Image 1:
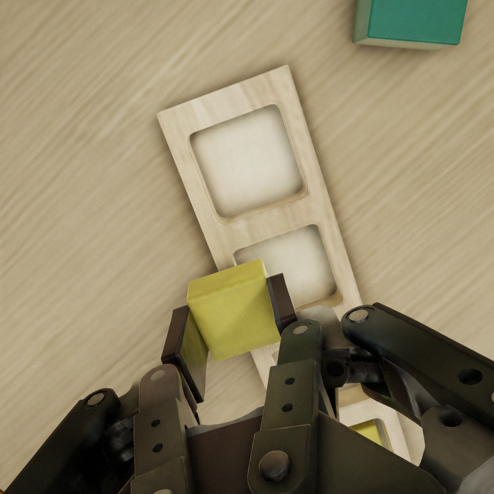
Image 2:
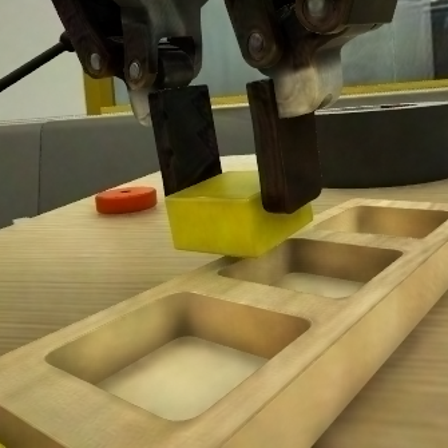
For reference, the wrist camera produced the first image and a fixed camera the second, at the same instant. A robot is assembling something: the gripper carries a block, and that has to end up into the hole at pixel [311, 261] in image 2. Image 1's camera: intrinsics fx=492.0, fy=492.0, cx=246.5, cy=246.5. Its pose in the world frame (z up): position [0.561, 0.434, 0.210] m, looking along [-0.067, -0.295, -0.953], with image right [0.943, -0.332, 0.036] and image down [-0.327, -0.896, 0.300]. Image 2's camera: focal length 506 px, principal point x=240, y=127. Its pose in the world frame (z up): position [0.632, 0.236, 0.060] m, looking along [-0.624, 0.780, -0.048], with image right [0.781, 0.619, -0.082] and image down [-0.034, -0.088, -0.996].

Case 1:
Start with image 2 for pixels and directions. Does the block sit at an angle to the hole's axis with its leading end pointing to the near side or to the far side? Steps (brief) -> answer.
Leading end at x=245, y=235
10 mm back along its center line: x=239, y=204
If it were straight, that would be at x=242, y=203
The difference has a component of 0.4 px to the near side
At about 0.69 px/mm, that's 0.4 / 0.69 = 0.6 mm
Its tail end leans asin(0.6 / 10) = 3° that way, so its leading end points to the far side
=> Far side
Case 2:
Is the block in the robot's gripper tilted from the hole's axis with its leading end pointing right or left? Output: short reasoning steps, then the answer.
Leading end at x=245, y=235
10 mm back along its center line: x=239, y=204
If it were straight, that would be at x=242, y=203
The difference has a component of 3.0 px left
At about 3.3 px/mm, that's 3.0 / 3.3 = 0.9 mm
Its tail end leans asin(0.9 / 10) = 5° that way, so its leading end points right
=> Right
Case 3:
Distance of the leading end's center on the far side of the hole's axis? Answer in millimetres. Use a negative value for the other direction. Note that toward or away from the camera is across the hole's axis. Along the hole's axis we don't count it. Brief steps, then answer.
Image 2: leading end at x=245, y=235, hole at x=311, y=261
Image 1: leading end at x=237, y=299, hole at x=288, y=278
Let g be the gap along the axis, d the offset away from image 2's camera, and s the offset to the right in image 2
s ≈ -18.6 mm
In image 2 it looks 8.5 mm out along the axis: 0.95 g + 0.31 d + 0.02 s = 8.5
In image 1 it looks 2.0 mm out along the axis: 0.38 g - 0.74 d - 0.56 s = 2.0
Solving: g = 4.8 mm, d = 13.8 mm
=> 13.8
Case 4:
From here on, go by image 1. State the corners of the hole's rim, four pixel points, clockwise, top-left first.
x=229, y=252, x=319, y=221, x=345, y=303, x=259, y=332
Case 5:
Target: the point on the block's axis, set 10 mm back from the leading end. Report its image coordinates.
x=237, y=312
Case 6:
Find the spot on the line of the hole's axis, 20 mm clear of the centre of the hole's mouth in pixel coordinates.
x=294, y=297
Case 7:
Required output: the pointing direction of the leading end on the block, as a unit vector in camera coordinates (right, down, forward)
[-0.04, -0.41, 0.91]
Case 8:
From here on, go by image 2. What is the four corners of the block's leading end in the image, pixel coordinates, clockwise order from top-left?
x=172, y=250, x=235, y=216, x=315, y=220, x=257, y=260
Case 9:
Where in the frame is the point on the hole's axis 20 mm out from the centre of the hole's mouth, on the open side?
x=306, y=190
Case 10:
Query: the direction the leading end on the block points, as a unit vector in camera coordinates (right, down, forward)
[0.17, 0.98, 0.11]
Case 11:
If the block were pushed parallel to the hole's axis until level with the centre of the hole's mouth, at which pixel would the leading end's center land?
x=246, y=251
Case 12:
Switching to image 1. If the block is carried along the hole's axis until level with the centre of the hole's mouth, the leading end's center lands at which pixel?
x=237, y=295
